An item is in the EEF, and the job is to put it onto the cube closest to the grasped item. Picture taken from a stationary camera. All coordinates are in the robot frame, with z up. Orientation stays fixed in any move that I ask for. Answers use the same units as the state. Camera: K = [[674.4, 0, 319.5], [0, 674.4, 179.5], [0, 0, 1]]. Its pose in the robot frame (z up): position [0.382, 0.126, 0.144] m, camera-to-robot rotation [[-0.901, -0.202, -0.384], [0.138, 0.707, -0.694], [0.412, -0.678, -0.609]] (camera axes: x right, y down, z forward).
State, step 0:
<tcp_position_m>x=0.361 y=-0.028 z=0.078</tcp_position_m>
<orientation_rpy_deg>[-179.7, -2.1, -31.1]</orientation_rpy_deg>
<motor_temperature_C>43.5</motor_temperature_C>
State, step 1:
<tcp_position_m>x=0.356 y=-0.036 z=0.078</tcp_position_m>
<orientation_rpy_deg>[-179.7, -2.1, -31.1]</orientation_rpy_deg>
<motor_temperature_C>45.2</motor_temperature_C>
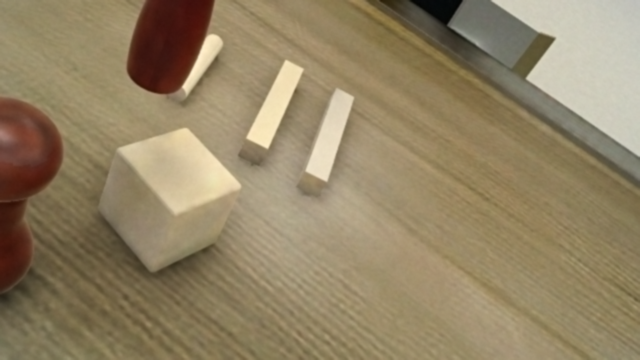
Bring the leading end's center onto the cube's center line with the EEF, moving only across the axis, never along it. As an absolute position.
x=0.341 y=-0.026 z=0.078
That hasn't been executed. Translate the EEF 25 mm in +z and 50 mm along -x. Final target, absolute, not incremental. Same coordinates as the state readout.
x=0.306 y=-0.036 z=0.103
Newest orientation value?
[-179.7, -2.1, -31.1]
